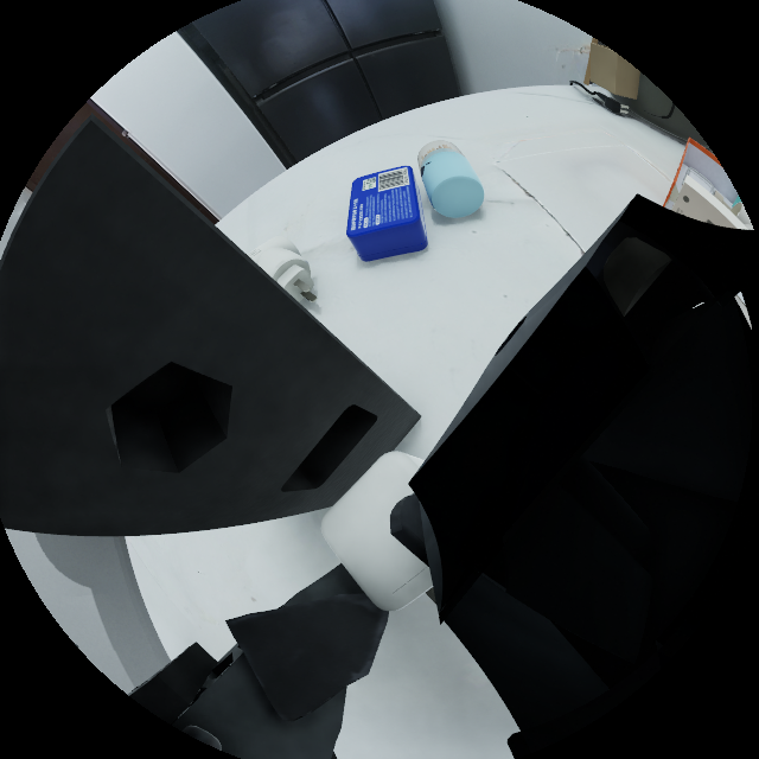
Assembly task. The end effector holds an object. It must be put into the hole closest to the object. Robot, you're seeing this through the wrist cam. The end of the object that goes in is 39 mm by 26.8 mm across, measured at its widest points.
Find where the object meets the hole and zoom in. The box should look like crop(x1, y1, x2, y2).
crop(260, 350, 460, 550)
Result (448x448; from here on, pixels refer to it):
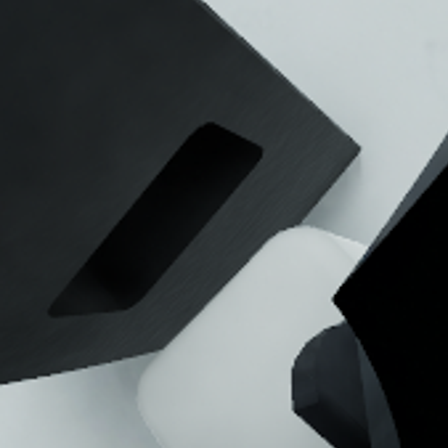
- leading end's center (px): (244, 308)
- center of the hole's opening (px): (161, 230)
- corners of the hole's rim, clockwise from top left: (204, 117), (268, 150), (132, 309), (39, 318)
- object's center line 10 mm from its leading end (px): (284, 356)
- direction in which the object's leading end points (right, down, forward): [-0.60, -0.55, 0.58]
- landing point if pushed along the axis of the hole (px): (166, 228)
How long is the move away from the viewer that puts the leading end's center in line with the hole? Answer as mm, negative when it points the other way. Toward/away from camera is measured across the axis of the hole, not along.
-0.8
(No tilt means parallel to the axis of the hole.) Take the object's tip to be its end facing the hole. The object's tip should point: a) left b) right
a
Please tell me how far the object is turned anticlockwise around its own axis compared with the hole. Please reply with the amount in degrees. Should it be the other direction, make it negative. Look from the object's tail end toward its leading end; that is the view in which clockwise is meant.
1
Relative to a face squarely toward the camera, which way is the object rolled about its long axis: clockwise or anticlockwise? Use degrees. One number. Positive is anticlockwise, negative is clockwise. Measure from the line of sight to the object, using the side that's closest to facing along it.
21
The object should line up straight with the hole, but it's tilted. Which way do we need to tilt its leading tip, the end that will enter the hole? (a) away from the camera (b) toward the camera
b
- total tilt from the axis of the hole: 10°
